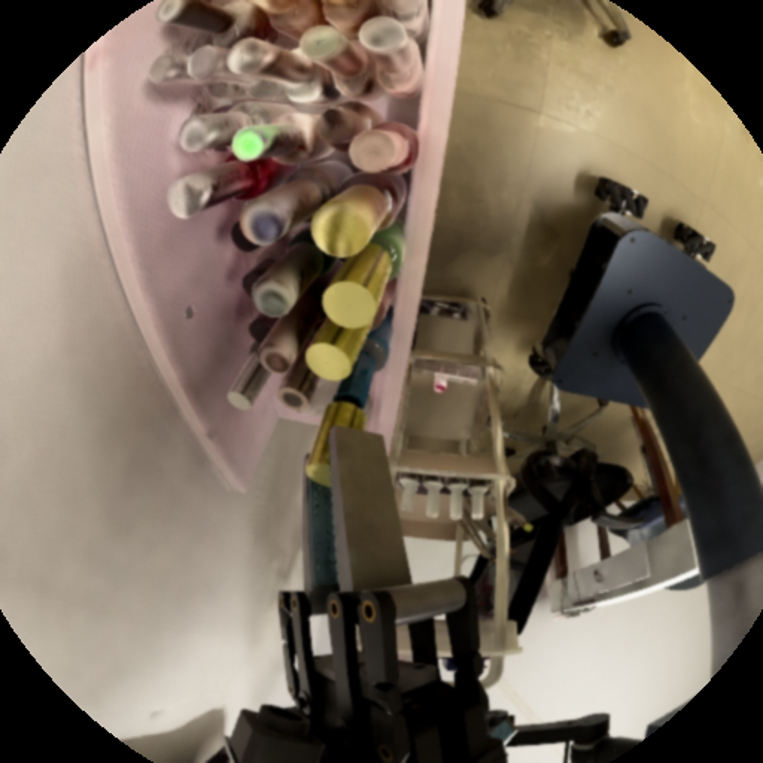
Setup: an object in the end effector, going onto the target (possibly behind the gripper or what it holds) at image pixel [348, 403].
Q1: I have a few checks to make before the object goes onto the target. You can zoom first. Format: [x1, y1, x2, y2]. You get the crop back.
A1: [260, 340, 410, 490]
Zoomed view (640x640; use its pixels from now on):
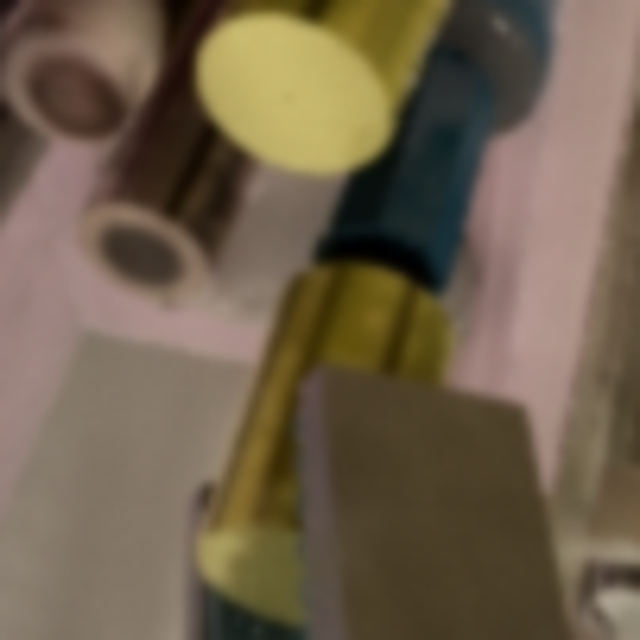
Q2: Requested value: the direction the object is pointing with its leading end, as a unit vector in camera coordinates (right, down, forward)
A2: [0.13, -0.66, 0.73]
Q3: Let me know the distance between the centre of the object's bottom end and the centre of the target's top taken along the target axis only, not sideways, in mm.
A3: 3.7
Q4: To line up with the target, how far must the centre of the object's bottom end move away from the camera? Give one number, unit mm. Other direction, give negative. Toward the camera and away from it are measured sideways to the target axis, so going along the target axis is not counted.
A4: -5.3
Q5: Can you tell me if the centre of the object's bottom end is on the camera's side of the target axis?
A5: no
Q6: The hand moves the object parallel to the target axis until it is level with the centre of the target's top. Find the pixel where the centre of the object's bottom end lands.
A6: (373, 299)
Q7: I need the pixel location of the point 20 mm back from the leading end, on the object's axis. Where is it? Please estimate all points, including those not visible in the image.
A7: (326, 463)
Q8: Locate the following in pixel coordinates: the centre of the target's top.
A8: (379, 272)
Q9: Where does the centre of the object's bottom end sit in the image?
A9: (366, 323)
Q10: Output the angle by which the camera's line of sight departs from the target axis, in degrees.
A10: 51
